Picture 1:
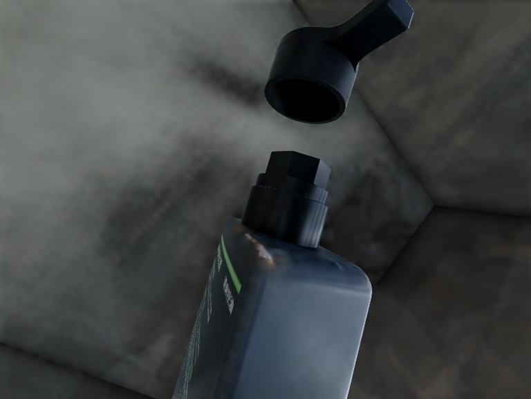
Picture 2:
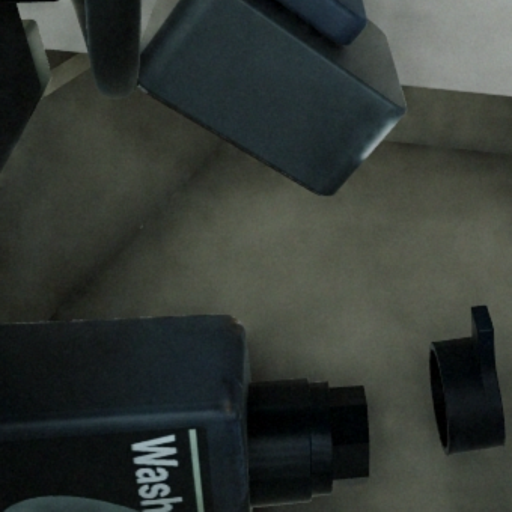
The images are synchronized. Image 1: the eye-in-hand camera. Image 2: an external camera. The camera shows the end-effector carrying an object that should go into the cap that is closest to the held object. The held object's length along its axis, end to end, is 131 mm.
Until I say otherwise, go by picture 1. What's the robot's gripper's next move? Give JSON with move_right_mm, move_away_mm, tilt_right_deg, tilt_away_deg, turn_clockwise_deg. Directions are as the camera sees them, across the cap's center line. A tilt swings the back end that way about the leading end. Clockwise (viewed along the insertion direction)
{"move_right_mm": -5.1, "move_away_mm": -4.4, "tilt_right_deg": -1, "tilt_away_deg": 5, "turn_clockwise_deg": 0}
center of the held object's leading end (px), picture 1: [298, 163]
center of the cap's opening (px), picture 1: [303, 104]
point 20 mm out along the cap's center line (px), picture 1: [287, 155]
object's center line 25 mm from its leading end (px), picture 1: [281, 224]
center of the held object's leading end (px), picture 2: [364, 434]
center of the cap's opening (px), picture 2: [438, 398]
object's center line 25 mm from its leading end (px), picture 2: [266, 442]
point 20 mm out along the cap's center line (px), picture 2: [364, 409]
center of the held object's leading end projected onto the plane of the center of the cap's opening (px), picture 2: [442, 421]
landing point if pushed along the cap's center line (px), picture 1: [314, 113]
